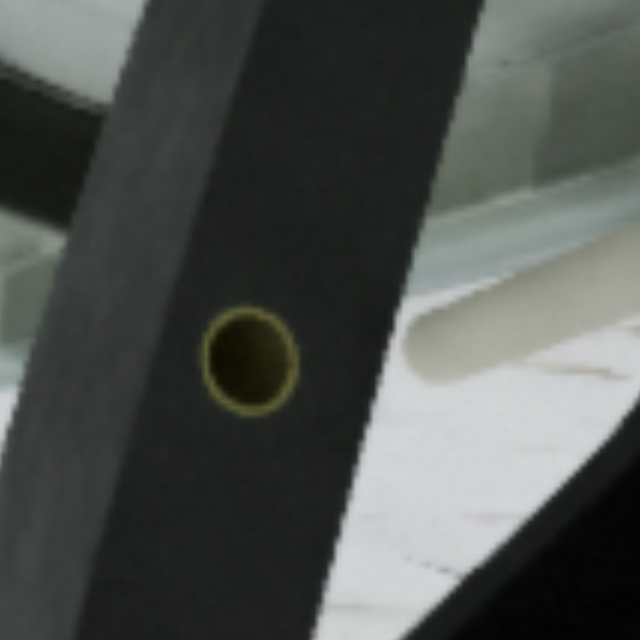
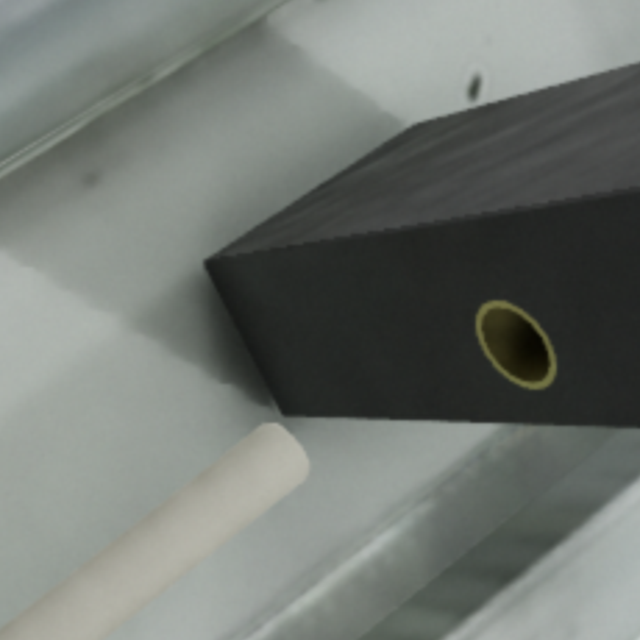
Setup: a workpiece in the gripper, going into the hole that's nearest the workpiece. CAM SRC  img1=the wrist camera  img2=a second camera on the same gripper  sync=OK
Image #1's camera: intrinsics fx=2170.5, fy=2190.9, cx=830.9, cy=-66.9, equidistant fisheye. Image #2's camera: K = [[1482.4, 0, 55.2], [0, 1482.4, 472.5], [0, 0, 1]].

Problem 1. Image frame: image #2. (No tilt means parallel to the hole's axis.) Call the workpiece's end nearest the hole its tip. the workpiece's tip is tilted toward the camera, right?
yes

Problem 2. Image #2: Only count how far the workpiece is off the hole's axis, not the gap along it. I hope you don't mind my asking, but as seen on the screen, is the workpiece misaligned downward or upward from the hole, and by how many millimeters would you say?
Upward, 5.3 mm

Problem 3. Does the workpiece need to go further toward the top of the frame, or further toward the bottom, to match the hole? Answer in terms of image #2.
Further toward the bottom

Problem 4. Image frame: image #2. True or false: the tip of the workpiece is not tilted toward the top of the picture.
False

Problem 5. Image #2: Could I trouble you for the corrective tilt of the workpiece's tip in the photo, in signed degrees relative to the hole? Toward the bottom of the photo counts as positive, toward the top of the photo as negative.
+2°

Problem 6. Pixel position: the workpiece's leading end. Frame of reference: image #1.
(433, 350)

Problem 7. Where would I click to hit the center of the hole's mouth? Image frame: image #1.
(250, 360)

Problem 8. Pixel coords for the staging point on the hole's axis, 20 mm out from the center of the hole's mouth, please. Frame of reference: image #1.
(336, 344)

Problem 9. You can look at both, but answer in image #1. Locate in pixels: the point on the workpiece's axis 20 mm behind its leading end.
(536, 308)

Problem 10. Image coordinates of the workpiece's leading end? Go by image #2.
(288, 447)

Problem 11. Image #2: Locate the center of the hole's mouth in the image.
(515, 345)

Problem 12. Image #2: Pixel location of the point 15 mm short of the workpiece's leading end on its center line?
(178, 534)

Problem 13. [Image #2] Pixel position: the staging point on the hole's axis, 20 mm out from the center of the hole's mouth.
(382, 442)

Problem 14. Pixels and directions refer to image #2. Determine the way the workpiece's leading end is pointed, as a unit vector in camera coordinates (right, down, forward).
[0.78, -0.59, 0.21]

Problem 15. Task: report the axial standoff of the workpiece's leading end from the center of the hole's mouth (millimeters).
29.7

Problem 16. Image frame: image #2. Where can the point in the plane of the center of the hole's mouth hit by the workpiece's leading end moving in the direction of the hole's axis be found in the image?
(491, 302)

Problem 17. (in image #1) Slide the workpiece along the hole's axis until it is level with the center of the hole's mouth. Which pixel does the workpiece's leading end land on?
(295, 374)

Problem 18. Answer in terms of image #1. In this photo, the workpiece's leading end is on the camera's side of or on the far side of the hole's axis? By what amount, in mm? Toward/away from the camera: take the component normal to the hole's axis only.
5.0 mm to the far side

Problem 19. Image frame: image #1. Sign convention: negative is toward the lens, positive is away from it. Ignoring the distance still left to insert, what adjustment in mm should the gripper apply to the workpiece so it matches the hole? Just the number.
-5.0
